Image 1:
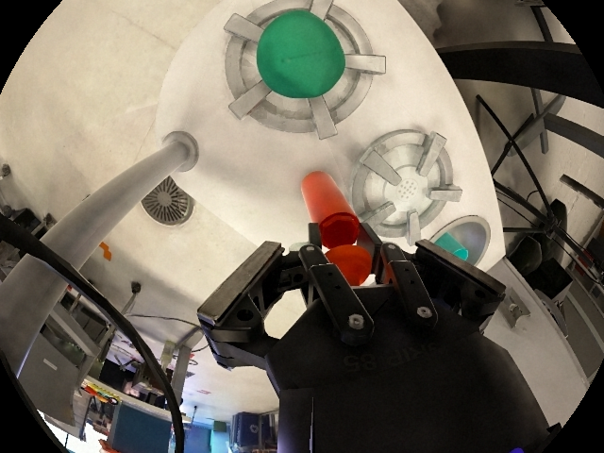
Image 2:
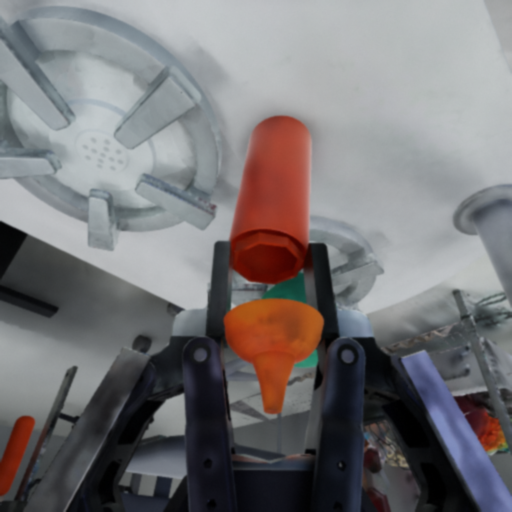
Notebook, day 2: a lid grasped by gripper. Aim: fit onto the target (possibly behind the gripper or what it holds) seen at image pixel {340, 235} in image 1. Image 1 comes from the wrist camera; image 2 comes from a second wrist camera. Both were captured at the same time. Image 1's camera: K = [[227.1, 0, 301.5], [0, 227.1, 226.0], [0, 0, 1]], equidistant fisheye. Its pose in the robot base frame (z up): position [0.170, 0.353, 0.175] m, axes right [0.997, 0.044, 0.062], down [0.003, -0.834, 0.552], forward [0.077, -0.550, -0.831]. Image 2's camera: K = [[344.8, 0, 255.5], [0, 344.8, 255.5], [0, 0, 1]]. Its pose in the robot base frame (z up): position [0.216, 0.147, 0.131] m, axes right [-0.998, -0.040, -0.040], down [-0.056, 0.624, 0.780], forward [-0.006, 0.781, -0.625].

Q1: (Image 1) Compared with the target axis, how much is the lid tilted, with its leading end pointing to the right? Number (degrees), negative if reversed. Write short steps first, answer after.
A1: Leading end at [344, 265]
10 mm back along its center line: [346, 277]
If it were straight, that would be at [347, 276]
The difference has a component of 0.9 px to the left
At about 1.66 px/mm, that's 0.9 / 1.66 = 0.5 mm
Its back end leans asin(0.5 / 10) = 3° that way, so its leading end points to the right
=> 3
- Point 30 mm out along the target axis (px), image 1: [349, 263]
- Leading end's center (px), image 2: [272, 324]
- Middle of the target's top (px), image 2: [267, 264]
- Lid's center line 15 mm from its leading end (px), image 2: [274, 365]
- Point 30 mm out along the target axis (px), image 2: [265, 331]
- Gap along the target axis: 28.6 mm
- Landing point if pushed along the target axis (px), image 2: [273, 260]
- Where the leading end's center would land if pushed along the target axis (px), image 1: [336, 238]
